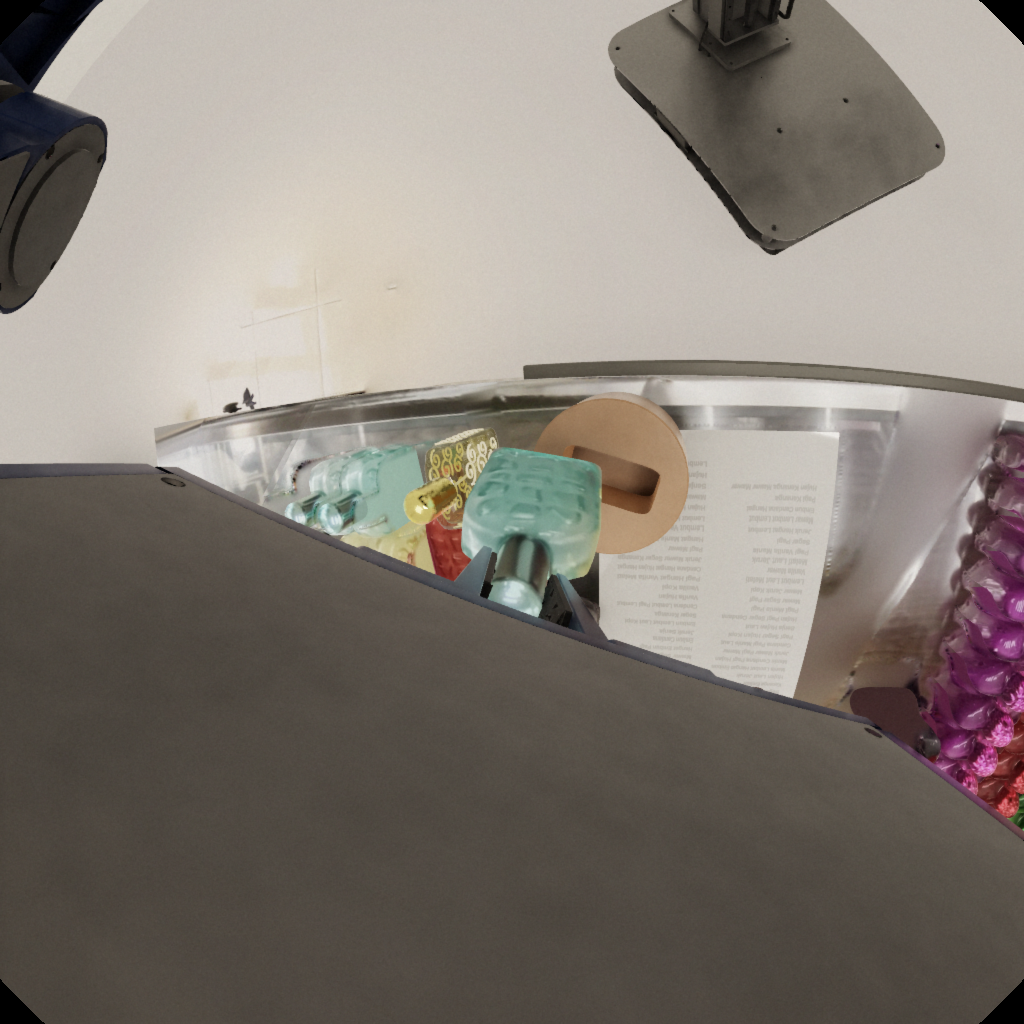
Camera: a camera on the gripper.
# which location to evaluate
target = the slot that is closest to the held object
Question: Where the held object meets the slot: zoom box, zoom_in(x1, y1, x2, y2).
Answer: zoom_in(290, 290, 710, 710)
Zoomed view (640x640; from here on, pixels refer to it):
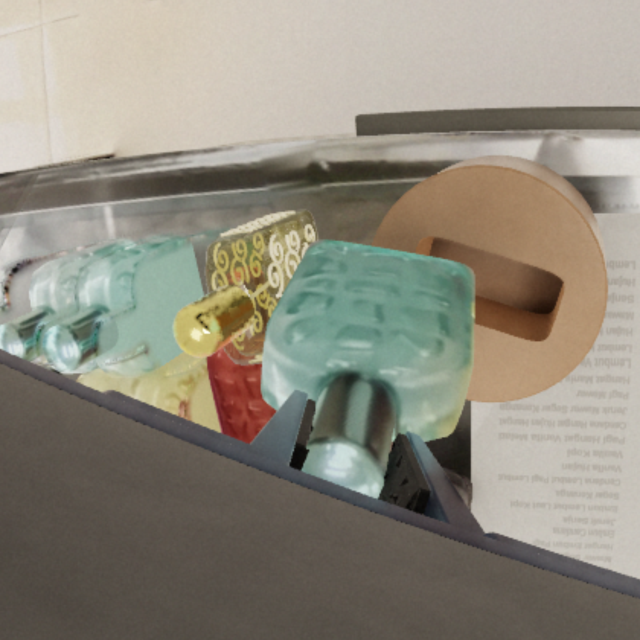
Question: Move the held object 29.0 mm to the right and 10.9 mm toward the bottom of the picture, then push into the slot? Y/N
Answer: No. Tilt the held object's tail end 9° to the left and 10° toward the top of the picture, pivoting on its leading end. Turn it 4° clockwise, as seen from its tail end. Then make that move, and guide it straight in.
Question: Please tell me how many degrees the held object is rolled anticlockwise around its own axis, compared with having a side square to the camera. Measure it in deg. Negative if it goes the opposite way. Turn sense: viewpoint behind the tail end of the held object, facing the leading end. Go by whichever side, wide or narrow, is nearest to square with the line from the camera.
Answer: 5
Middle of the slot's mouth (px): (484, 289)
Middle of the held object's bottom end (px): (387, 283)
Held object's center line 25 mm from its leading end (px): (379, 315)
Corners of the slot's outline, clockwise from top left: (420, 230), (569, 277), (546, 347), (402, 300)
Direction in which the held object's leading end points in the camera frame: [0.17, -0.49, 0.86]
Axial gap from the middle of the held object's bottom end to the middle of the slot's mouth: 43.9 mm
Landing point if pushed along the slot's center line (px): (416, 257)
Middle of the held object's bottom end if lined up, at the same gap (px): (466, 320)
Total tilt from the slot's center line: 14°
